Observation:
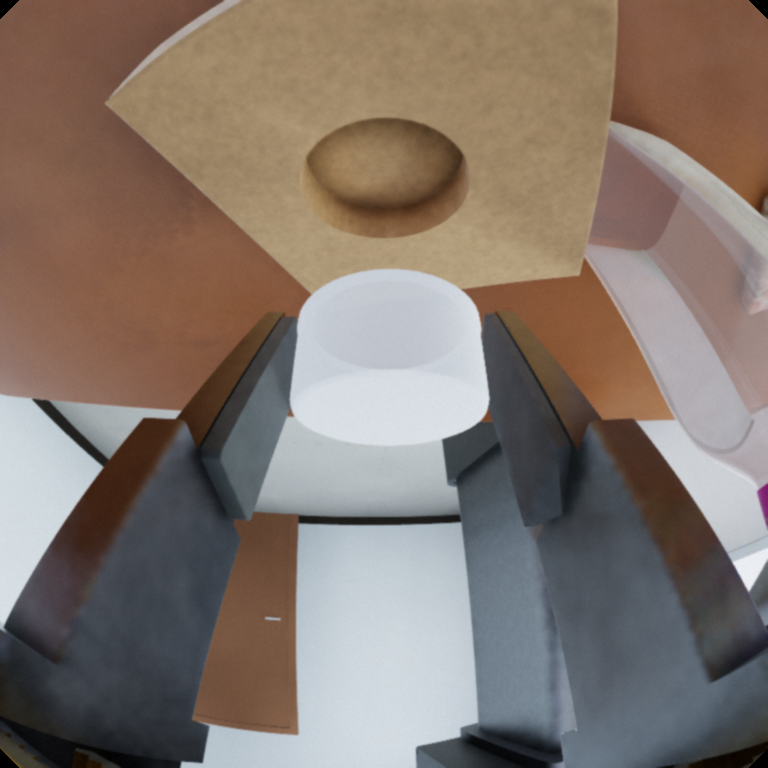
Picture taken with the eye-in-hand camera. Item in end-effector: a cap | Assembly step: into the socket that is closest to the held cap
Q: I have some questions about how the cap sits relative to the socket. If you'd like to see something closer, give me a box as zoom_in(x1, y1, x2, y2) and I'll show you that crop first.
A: zoom_in(160, 0, 600, 440)
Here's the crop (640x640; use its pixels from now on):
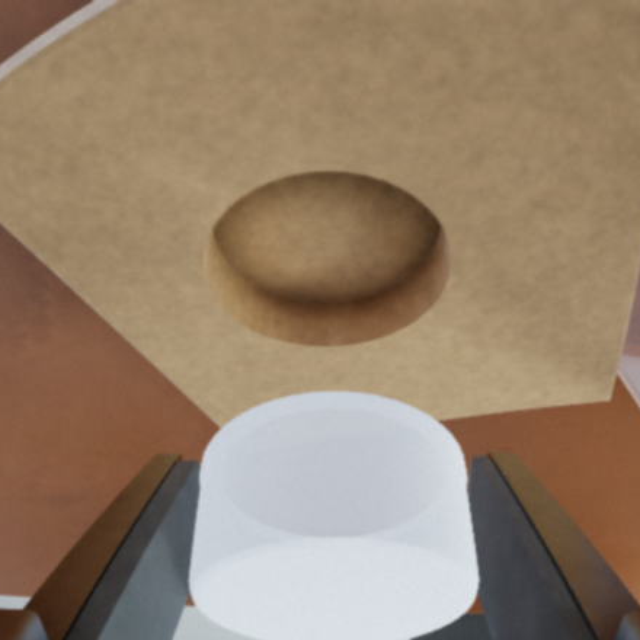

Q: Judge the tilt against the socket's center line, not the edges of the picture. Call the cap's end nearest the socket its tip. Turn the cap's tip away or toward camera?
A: toward

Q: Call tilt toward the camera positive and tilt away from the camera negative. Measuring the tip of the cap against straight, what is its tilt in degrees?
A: -11°

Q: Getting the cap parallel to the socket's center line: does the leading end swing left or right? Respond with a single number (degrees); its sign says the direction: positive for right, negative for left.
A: 0

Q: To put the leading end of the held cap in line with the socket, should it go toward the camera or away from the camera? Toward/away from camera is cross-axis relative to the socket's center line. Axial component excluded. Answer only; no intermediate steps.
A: Toward

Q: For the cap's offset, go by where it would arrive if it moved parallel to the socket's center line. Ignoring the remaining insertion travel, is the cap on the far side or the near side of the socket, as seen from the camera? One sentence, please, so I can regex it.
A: It is on the far side.

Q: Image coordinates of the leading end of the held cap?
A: (333, 484)

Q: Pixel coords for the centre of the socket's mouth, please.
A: (327, 271)

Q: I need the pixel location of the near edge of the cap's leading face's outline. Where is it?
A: (332, 391)

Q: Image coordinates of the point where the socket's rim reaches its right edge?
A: (449, 274)

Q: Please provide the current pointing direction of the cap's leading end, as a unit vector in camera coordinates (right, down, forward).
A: [0.00, -0.89, 0.45]

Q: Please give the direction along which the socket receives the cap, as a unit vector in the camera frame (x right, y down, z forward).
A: [-0.01, -0.96, 0.28]

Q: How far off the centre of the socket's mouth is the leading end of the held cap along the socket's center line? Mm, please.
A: 34.1 mm

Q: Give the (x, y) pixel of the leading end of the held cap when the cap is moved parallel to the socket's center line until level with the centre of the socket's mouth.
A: (329, 316)
